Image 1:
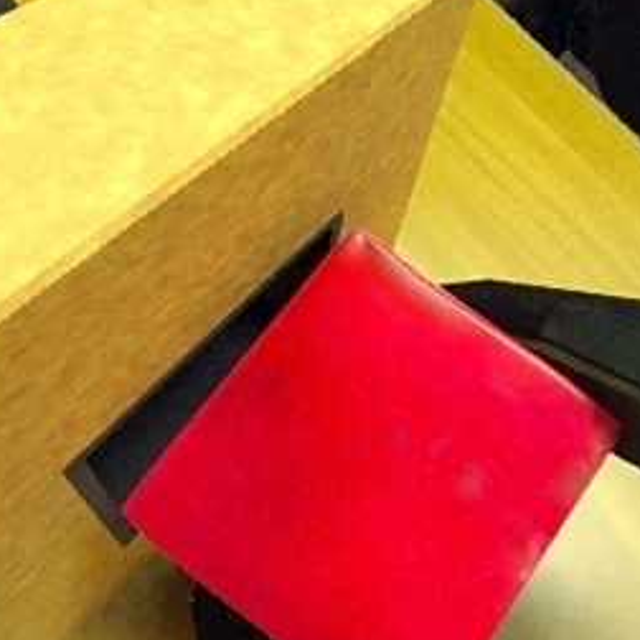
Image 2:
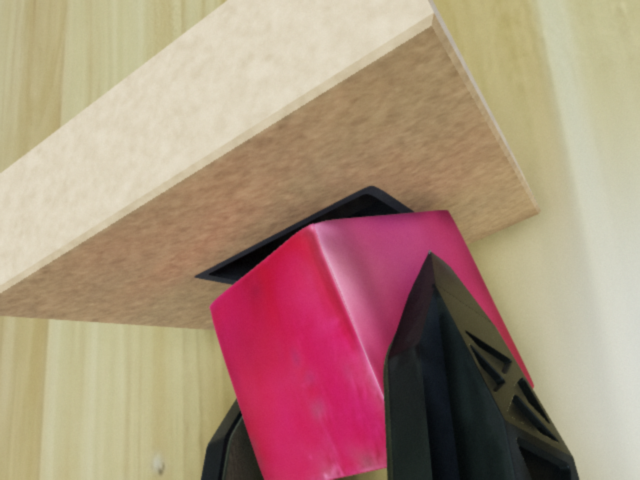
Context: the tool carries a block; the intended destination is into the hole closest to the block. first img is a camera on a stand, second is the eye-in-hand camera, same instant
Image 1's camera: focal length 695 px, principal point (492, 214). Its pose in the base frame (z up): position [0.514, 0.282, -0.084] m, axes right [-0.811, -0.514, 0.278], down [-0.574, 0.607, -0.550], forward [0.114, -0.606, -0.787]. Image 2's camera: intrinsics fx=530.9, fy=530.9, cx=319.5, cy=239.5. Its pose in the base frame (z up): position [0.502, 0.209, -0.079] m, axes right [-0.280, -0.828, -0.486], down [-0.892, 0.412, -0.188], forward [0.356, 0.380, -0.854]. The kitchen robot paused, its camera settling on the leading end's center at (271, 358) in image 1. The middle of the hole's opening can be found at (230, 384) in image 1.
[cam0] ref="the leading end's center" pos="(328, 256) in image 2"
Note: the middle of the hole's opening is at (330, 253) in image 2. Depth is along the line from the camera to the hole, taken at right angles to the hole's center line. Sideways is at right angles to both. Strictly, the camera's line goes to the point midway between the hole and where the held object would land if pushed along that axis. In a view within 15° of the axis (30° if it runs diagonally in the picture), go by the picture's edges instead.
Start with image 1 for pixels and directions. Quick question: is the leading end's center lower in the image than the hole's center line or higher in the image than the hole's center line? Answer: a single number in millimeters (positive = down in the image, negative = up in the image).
-5.9
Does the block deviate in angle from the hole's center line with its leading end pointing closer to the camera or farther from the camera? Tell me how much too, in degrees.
7° closer
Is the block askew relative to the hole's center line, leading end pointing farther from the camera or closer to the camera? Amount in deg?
7° closer
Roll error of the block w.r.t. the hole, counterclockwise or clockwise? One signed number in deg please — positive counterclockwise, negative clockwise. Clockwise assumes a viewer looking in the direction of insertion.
22
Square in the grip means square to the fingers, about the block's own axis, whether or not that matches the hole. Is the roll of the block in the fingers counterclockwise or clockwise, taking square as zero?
counterclockwise
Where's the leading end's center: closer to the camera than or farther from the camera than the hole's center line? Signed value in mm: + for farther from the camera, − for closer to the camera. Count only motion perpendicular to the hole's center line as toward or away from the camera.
-8.1
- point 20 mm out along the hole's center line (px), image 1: (339, 470)
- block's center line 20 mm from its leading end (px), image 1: (387, 448)
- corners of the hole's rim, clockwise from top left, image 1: (84, 459), (335, 221), (313, 342), (133, 534)
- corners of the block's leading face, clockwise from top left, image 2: (204, 305), (311, 217), (450, 207), (338, 280)
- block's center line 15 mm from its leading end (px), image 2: (354, 322)
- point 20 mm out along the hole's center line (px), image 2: (356, 335)
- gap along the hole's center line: 4.0 mm
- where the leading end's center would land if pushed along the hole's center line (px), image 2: (322, 239)
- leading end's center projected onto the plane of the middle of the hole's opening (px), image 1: (248, 340)
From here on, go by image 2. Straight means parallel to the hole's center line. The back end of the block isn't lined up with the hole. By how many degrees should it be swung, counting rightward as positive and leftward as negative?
-4°
